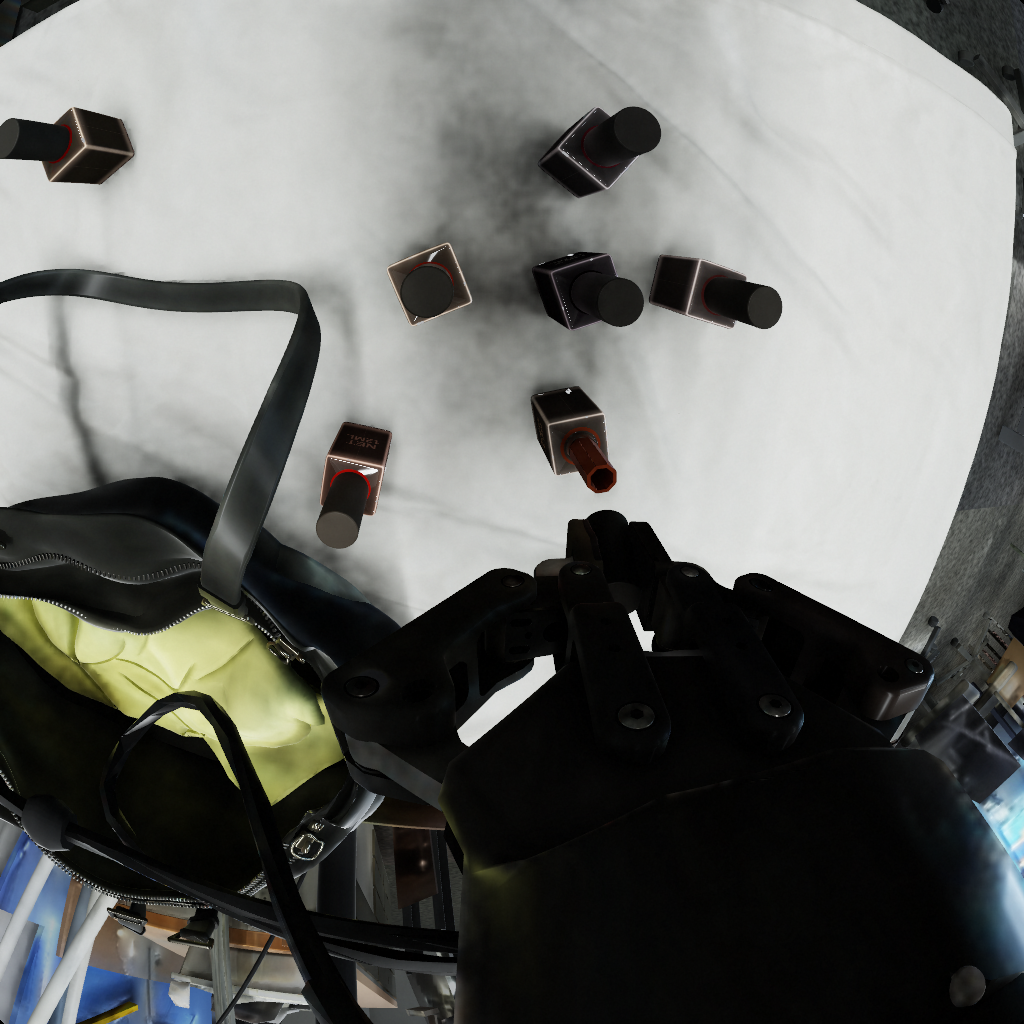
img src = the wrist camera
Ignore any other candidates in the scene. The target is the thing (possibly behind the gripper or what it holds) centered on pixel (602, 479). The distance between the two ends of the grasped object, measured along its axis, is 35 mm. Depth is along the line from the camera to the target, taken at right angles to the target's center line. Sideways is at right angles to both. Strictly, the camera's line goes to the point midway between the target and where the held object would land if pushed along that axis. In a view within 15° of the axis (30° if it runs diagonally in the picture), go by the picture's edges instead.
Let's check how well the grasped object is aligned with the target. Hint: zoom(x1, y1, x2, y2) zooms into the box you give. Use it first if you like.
zoom(520, 460, 740, 680)
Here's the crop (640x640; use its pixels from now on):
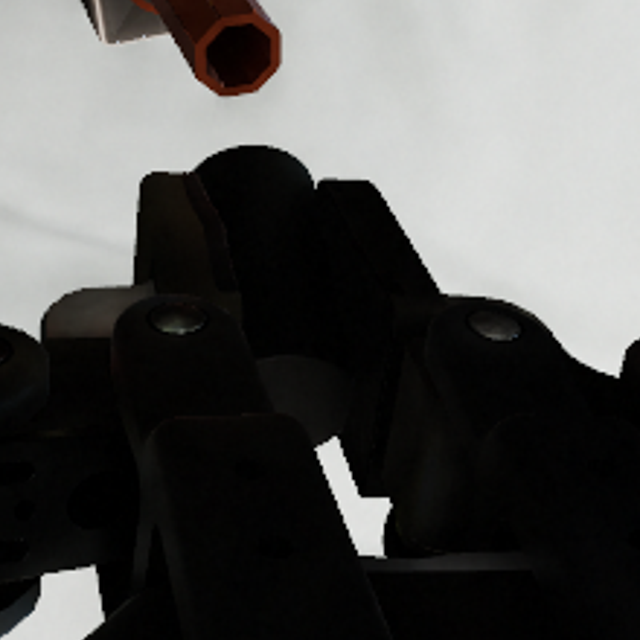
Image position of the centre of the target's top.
x=238, y=56
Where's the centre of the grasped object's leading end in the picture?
x=247, y=197
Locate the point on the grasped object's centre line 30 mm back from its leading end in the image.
x=274, y=376
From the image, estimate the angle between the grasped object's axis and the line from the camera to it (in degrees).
41°
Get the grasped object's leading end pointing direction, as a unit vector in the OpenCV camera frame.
[0.04, -0.62, 0.78]
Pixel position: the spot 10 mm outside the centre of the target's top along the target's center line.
x=261, y=91
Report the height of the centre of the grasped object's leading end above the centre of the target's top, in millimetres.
20 mm
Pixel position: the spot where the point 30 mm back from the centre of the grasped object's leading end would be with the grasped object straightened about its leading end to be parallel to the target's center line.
x=327, y=345
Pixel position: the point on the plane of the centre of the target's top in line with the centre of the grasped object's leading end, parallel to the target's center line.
x=204, y=118
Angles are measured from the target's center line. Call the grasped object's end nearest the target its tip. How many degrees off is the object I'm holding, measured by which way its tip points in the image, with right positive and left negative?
13°
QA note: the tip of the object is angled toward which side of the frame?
Right
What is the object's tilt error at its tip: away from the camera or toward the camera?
The tip is off by 2° toward the camera.
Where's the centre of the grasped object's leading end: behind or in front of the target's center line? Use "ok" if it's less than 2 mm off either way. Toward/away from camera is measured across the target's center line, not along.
behind
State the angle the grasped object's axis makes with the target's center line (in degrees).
13°
